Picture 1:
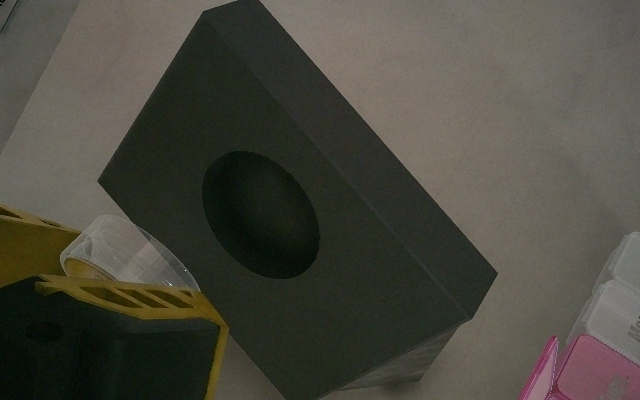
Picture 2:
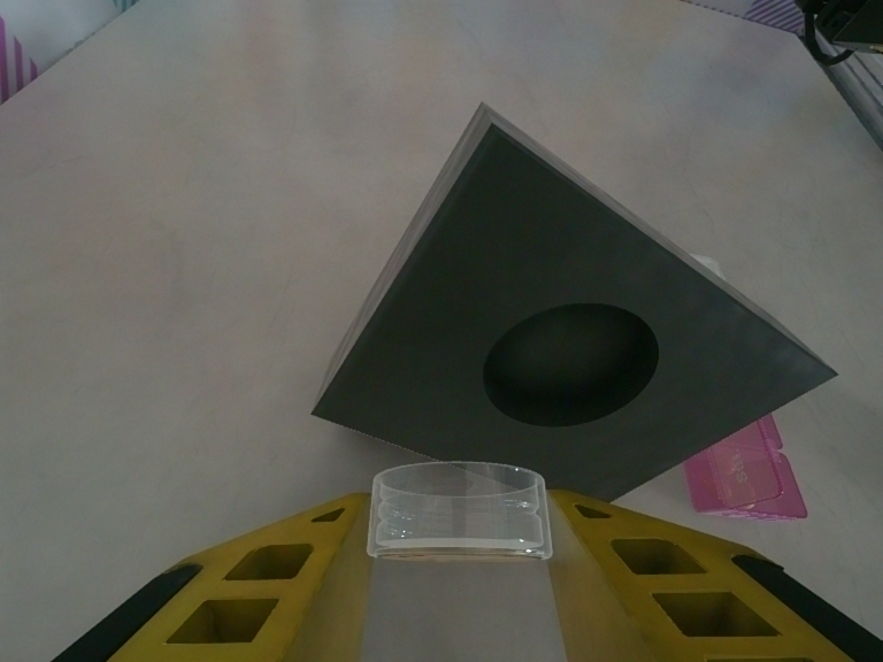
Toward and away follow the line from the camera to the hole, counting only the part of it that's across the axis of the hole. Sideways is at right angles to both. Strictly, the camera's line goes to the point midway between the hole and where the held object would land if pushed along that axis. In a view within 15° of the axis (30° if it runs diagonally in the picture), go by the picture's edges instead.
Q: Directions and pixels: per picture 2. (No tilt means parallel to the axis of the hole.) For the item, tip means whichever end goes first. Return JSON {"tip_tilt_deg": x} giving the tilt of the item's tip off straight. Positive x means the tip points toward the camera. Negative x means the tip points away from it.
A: {"tip_tilt_deg": 18}
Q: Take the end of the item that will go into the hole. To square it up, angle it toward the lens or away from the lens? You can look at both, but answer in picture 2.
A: Away from the lens
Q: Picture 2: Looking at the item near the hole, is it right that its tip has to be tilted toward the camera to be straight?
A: No
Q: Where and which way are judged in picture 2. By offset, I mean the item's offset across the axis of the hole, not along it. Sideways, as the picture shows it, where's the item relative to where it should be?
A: Too far left
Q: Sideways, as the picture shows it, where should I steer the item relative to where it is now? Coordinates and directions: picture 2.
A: Further right
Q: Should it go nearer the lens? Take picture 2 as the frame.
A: Yes
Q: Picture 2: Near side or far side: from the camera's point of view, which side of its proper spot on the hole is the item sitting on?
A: Far side
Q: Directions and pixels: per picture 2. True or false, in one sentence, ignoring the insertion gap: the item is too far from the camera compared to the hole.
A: True, it is too far from the camera.
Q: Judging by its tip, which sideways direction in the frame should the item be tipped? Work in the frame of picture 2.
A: Left
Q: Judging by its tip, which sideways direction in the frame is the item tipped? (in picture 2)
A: Right
